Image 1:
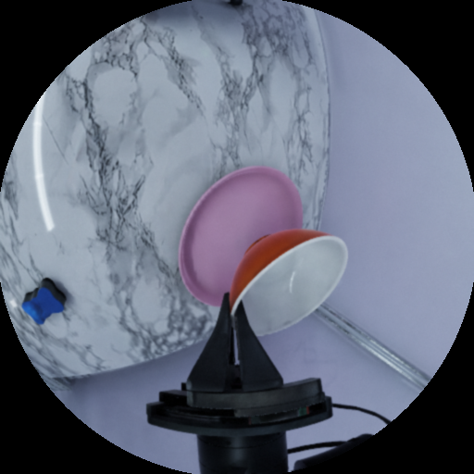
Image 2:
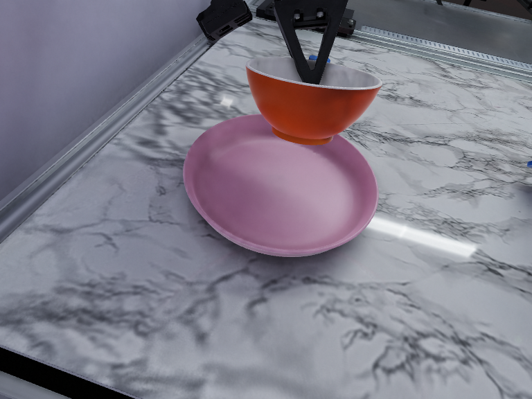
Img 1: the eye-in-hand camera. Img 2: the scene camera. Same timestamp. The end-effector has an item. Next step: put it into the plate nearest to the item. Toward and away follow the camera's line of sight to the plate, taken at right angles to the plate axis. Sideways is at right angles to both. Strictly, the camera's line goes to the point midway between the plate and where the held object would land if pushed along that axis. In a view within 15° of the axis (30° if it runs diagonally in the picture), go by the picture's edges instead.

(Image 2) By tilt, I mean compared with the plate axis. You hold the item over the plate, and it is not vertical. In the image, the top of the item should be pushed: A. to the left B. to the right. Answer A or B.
B
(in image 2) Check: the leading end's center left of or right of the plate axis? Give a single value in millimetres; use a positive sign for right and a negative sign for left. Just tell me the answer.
10
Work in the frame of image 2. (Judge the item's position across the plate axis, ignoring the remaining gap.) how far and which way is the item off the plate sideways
10 mm right
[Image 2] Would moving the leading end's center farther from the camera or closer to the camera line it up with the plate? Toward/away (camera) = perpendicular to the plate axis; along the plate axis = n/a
Closer
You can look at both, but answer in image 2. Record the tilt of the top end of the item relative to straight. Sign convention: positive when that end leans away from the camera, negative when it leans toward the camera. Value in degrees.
14.9°
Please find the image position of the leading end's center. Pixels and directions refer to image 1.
(267, 258)
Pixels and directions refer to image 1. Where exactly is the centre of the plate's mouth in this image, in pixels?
(256, 246)
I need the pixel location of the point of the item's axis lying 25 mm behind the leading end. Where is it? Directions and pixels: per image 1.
(279, 273)
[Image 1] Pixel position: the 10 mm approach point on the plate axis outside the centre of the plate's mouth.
(261, 250)
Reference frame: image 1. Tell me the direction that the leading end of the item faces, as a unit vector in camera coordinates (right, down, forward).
[-0.33, -0.50, 0.80]
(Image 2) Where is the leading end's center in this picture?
(302, 132)
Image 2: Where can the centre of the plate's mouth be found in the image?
(283, 168)
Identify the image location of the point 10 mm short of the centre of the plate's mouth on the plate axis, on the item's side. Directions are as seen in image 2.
(284, 161)
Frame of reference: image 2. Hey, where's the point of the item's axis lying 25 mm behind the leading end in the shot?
(306, 106)
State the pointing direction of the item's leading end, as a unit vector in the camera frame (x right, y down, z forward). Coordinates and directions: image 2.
[-0.11, 0.83, 0.54]
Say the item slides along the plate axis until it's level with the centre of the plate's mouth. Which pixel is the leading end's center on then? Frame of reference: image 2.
(294, 161)
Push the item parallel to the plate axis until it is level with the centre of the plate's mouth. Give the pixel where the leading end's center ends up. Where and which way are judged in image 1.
(246, 243)
